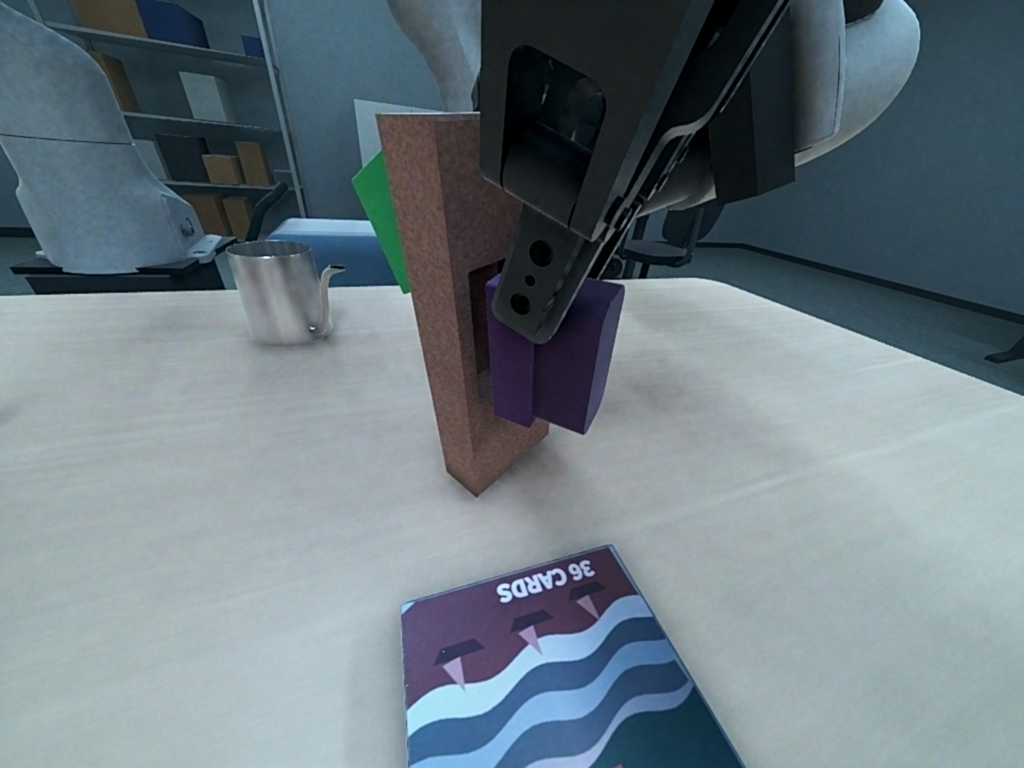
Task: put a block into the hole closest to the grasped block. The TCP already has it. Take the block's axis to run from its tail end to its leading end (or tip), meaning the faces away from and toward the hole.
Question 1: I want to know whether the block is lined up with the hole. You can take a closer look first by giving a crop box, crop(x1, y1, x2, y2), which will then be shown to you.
crop(350, 200, 670, 520)
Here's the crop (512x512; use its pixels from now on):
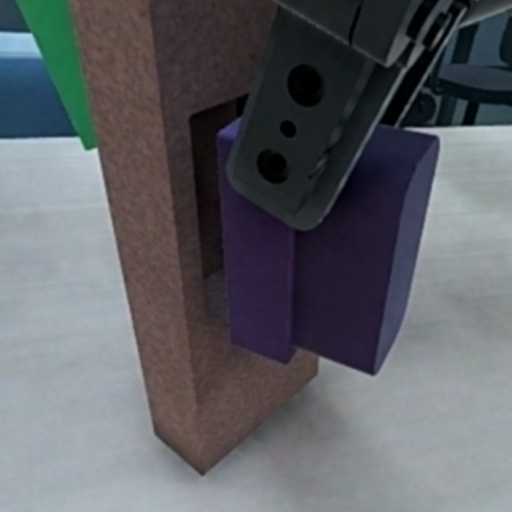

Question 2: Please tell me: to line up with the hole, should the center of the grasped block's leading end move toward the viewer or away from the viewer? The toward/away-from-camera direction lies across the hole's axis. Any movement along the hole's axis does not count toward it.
away

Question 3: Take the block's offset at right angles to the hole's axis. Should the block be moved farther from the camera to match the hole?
Yes

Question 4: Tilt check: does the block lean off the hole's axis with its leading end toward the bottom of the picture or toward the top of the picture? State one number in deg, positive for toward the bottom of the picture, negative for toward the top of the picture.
+8.7

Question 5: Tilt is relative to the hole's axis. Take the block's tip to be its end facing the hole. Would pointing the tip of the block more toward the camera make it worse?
Yes

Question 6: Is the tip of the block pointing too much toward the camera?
Yes

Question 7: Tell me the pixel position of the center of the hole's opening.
(243, 212)

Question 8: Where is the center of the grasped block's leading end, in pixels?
(255, 223)

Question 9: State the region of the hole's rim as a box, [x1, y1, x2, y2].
[188, 79, 286, 328]

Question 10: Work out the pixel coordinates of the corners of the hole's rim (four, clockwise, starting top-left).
(188, 115), (286, 79), (281, 278), (207, 328)

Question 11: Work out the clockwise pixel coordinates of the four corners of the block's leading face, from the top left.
(215, 133), (284, 86), (280, 282), (229, 345)

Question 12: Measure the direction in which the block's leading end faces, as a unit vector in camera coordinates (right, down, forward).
[-0.88, -0.30, 0.38]

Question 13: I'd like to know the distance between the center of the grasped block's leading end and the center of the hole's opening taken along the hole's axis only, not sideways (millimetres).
6 mm

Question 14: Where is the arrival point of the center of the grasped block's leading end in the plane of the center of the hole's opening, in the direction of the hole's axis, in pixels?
(238, 215)
